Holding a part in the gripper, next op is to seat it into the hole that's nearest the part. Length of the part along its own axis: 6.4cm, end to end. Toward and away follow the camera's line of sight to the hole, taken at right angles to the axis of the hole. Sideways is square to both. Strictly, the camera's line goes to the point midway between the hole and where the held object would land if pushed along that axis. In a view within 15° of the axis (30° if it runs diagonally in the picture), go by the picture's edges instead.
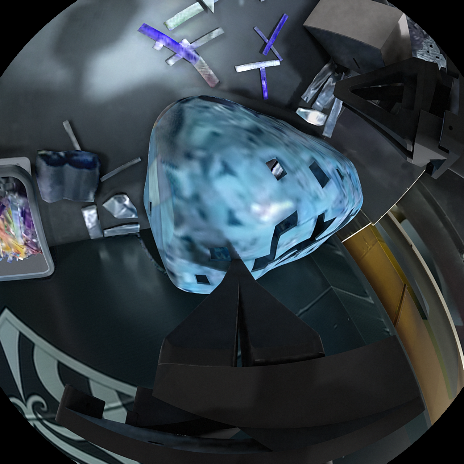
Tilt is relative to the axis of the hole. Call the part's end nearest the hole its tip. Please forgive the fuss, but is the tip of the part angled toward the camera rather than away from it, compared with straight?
No
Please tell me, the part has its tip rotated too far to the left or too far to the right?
Too far to the left.
